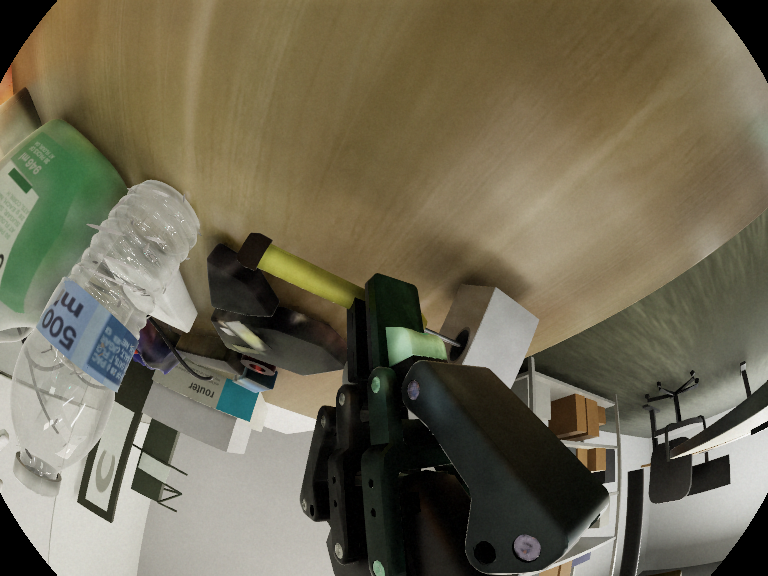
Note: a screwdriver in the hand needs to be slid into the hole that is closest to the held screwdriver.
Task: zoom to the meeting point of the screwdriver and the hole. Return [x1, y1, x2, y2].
[390, 300, 490, 400]
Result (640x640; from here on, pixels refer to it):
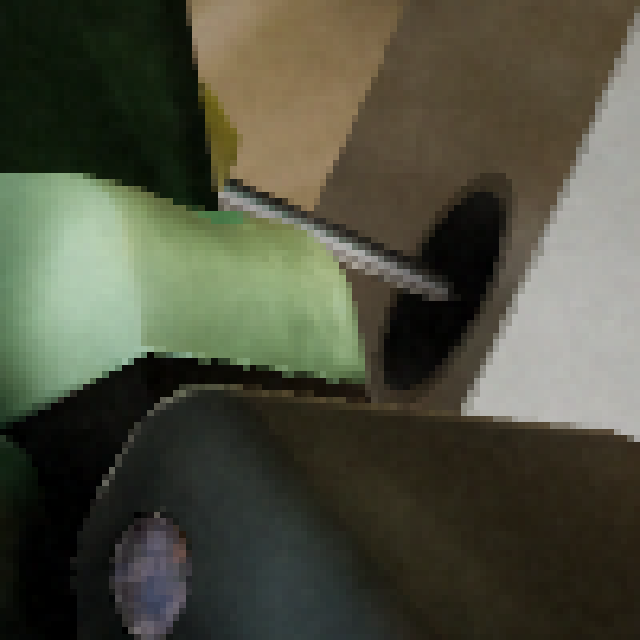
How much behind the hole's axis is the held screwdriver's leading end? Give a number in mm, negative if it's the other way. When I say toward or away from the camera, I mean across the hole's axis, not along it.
-2.6
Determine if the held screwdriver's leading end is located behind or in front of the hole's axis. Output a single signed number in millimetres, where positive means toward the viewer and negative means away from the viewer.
2.6
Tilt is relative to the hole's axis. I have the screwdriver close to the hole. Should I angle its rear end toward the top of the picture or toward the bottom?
Top
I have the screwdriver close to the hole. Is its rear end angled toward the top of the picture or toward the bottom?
Bottom
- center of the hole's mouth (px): (442, 290)
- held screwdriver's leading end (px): (460, 295)
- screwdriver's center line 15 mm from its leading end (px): (331, 239)
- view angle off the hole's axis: 51°
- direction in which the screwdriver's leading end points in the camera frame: [0.82, 0.41, 0.41]
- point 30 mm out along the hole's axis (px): (168, 151)
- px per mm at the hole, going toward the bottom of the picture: 12.0
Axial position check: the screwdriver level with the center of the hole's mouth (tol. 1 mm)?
yes
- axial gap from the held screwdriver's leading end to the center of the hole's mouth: 0.1 mm
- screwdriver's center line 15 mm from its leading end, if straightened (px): (329, 229)
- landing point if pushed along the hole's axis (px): (461, 296)
